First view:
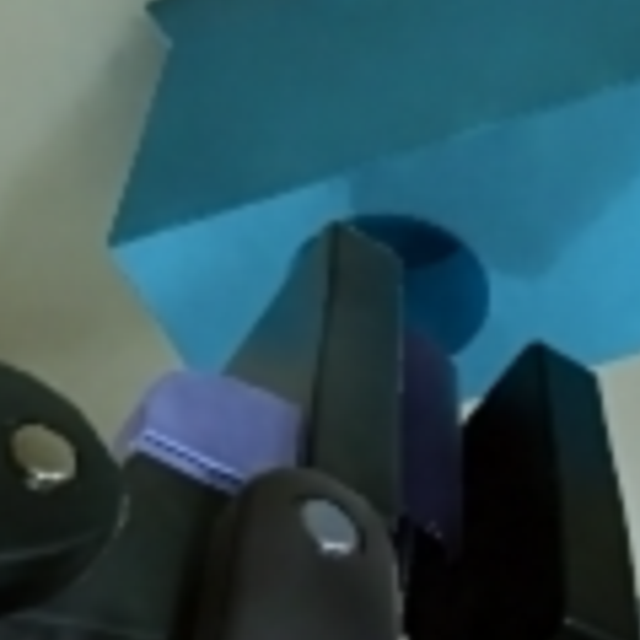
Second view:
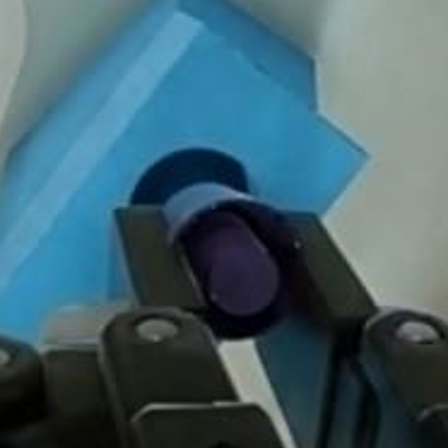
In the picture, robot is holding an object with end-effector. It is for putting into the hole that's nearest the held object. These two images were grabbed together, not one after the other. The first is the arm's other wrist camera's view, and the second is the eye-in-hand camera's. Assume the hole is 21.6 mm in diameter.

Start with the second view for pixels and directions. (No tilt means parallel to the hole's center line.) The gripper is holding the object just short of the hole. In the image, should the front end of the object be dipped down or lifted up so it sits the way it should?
up

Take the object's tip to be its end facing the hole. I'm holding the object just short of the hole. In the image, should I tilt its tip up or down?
Up

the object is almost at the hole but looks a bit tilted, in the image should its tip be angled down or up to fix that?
its tip should be angled up.

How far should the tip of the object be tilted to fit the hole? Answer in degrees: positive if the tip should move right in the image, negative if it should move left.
+2.6°

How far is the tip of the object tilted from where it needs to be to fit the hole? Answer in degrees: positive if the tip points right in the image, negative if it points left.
-2.6°

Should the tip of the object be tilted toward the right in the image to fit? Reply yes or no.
yes
